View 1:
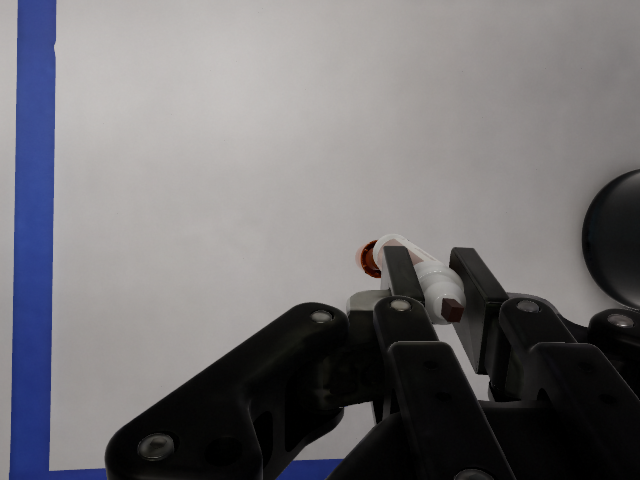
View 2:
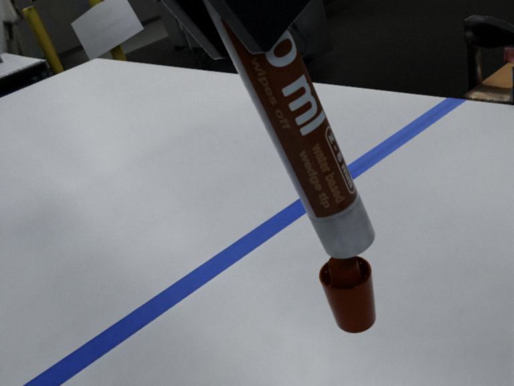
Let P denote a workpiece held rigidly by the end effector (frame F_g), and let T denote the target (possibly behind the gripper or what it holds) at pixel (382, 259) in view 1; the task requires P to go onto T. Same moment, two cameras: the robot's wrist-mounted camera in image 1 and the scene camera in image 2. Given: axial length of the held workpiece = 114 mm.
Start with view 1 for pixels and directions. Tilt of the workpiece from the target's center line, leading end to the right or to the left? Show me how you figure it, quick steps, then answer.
Leading end at (392, 253)
50 mm back along its center line: (411, 271)
If it were straight, that would be at (427, 254)
The difference has a component of 15.2 px to the left
At about 2.73 px/mm, that's 15.2 / 2.73 = 5.6 mm
Its back end leans asin(5.6 / 50) = 6° that way, so its leading end points to the right
Final answer: Right
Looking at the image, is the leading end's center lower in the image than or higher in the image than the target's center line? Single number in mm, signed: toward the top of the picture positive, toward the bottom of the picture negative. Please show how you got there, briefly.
Leading end at (392, 253), target at (382, 259)
Gap along the axis ≈ 7.7 mm
Pushed straight on, it lands at (388, 252)
Its miss has a component of 6.3 px toward the top of the picture
Scale that way ≈ 2.17 px/mm
Offset = 6.3 / 2.17 = 2.9 mm
Final answer: 2.9
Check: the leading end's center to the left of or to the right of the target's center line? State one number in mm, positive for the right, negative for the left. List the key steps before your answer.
Leading end at (392, 253), target at (382, 259)
Gap along the axis ≈ 7.7 mm
Pushed straight on, it lands at (388, 252)
Its miss has a component of 6.0 px to the right
Scale that way ≈ 2.13 px/mm
Offset = 6.0 / 2.13 = 2.8 mm
Final answer: 2.8
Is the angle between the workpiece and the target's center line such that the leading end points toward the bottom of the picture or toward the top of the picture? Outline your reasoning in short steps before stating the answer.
Leading end at (392, 253)
50 mm back along its center line: (411, 271)
If it were straight, that would be at (427, 254)
The difference has a component of 17.0 px toward the bottom of the picture
At about 2.81 px/mm, that's 17.0 / 2.81 = 6.0 mm
Its back end leans asin(6.0 / 50) = 7° that way, so its leading end points toward the top of the picture
Final answer: Up
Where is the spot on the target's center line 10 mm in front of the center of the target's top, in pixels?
(387, 259)
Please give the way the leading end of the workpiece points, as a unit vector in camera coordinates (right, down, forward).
[0.00, -0.11, 0.99]
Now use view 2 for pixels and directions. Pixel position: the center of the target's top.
(341, 260)
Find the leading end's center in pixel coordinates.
(349, 240)
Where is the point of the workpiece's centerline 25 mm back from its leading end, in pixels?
(322, 180)
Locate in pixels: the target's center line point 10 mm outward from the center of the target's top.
(336, 237)
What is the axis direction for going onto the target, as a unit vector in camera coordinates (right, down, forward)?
[0.27, 0.83, 0.49]
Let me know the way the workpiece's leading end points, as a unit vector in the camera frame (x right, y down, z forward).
[0.43, 0.79, 0.44]
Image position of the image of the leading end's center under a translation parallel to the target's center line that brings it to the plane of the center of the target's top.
(353, 258)
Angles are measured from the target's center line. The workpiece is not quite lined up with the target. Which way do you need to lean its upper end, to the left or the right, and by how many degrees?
To the right, 9°
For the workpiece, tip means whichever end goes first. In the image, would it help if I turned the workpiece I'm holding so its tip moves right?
No
